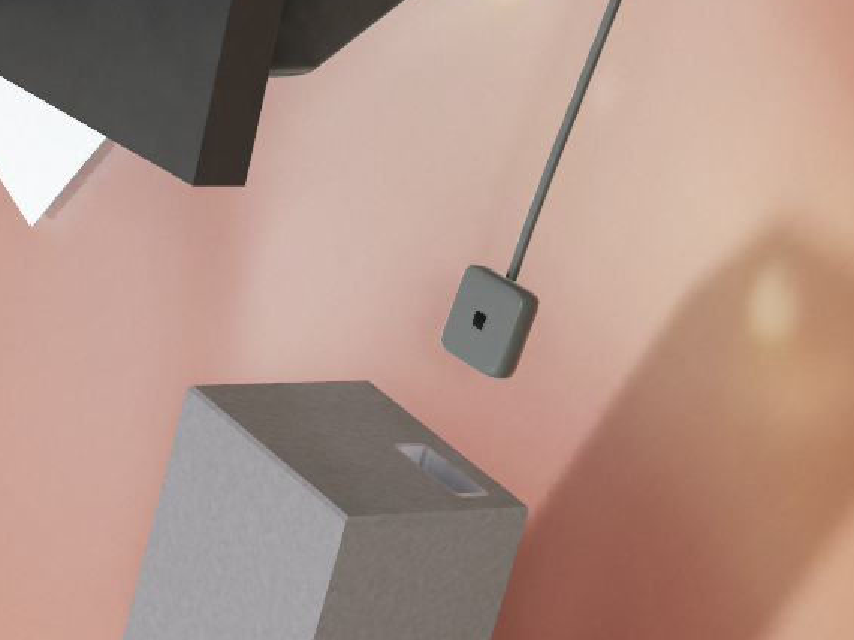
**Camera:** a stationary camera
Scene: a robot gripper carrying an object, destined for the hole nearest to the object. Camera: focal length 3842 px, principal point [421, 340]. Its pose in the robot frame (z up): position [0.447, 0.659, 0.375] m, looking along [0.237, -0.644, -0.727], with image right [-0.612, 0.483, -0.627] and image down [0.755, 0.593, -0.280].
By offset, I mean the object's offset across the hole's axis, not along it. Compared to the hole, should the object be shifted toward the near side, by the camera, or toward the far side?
Toward the far side, 4.1 mm.

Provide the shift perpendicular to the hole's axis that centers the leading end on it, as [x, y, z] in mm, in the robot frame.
[-0.3, -3.3, -2.5]

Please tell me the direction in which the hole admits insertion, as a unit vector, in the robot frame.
[0.92, 0.19, -0.35]

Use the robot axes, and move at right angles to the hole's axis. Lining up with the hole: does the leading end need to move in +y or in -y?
-y

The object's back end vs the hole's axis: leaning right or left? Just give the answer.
right

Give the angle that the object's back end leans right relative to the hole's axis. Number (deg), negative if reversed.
4

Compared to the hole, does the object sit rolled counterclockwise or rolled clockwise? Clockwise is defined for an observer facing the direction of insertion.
counterclockwise

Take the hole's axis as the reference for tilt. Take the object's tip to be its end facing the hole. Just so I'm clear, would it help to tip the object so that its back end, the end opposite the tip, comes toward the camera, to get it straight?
Yes

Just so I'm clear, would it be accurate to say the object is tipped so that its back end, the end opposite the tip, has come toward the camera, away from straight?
No

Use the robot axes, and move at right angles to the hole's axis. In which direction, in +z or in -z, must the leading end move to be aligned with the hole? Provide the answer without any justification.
-z

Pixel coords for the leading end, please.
[473, 365]

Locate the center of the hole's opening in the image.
[440, 469]

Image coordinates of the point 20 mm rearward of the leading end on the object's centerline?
[533, 206]

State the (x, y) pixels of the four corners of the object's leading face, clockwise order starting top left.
[434, 345], [454, 348], [512, 386], [492, 383]

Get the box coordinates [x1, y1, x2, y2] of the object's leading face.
[434, 345, 512, 386]

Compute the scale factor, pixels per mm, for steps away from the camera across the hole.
3.2

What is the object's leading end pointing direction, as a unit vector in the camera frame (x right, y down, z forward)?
[-0.34, 0.91, 0.23]

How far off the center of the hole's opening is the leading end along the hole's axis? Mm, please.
15.2 mm

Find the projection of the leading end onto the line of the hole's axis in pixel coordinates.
[474, 353]

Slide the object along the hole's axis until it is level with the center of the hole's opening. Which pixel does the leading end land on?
[439, 482]
